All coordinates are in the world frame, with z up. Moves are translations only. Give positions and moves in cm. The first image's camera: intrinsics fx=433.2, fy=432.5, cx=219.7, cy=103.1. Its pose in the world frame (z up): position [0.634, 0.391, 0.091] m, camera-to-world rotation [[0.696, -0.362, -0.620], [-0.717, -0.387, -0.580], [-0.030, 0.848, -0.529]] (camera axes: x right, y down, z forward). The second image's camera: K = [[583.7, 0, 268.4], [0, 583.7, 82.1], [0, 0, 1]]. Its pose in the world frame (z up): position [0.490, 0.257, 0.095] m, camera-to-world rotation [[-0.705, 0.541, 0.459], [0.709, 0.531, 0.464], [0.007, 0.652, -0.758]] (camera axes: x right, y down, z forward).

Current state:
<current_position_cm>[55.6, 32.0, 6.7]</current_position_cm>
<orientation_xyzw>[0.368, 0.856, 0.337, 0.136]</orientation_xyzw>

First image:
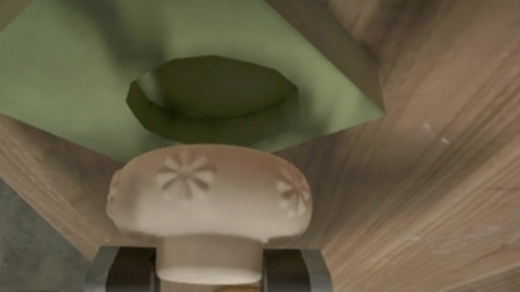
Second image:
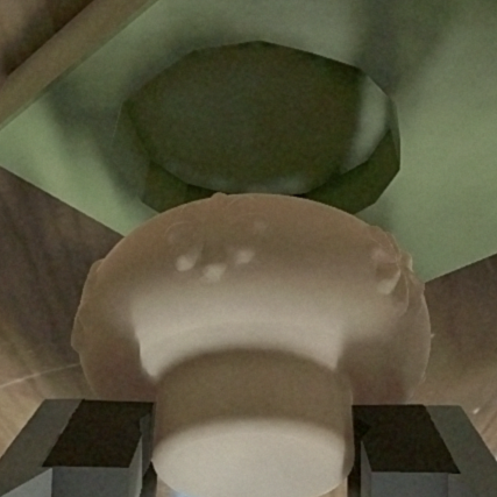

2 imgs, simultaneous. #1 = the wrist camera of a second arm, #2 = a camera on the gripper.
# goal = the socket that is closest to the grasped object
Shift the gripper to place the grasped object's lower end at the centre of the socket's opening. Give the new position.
[55.2, 31.7, 4.4]
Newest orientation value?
[0.368, 0.856, 0.337, 0.136]
